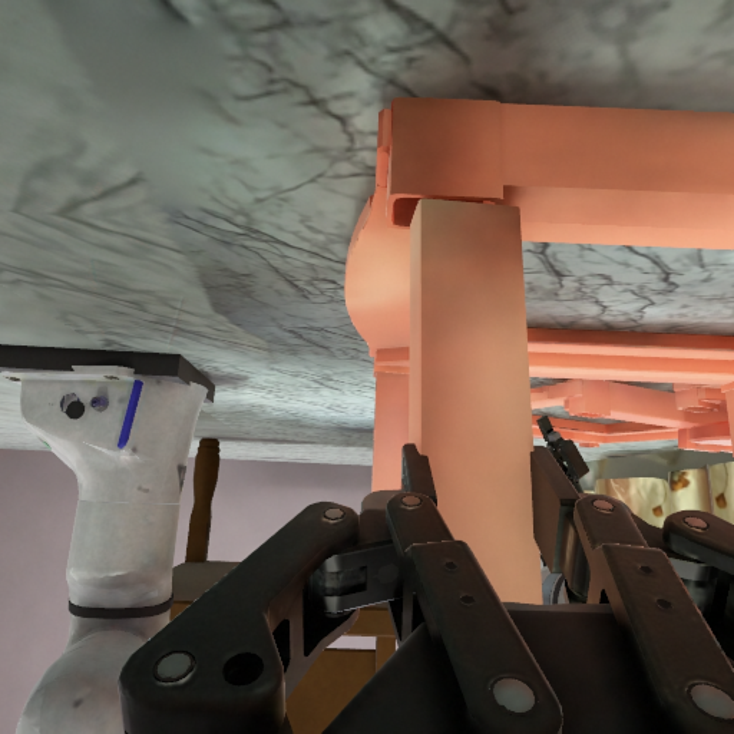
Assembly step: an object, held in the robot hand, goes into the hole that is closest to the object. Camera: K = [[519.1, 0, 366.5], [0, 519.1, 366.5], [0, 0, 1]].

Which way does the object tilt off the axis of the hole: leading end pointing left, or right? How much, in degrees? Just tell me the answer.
Left, 1.1 deg
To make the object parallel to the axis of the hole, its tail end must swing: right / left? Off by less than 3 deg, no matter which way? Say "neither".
neither
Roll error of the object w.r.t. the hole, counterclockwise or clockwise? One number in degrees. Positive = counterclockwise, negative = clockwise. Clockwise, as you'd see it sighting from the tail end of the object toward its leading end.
-5.7
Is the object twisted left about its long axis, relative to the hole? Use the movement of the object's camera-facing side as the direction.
No
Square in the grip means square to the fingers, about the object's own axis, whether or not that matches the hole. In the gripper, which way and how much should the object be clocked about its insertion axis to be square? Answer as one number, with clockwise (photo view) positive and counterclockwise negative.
-6.9°
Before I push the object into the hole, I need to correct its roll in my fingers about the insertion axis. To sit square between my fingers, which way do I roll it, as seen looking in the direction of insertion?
Counterclockwise
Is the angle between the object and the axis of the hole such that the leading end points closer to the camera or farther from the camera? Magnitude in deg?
Farther, 1.2 deg
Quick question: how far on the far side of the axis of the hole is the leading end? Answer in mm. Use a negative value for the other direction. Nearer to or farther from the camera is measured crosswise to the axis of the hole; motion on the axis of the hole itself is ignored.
-1
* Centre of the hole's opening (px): (441, 214)
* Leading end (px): (463, 217)
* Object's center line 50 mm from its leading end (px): (466, 349)
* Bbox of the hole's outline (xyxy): [390, 196, 499, 229]
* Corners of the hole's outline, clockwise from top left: (393, 196), (499, 200), (485, 229), (390, 225)
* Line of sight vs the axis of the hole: 59.7 deg
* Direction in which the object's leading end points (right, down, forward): [0.03, -0.96, 0.26]
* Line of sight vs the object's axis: 59.0 deg
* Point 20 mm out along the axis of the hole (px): (441, 264)
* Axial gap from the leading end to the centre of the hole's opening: 2 mm
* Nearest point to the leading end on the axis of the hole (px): (441, 219)
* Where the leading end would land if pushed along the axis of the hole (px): (463, 212)
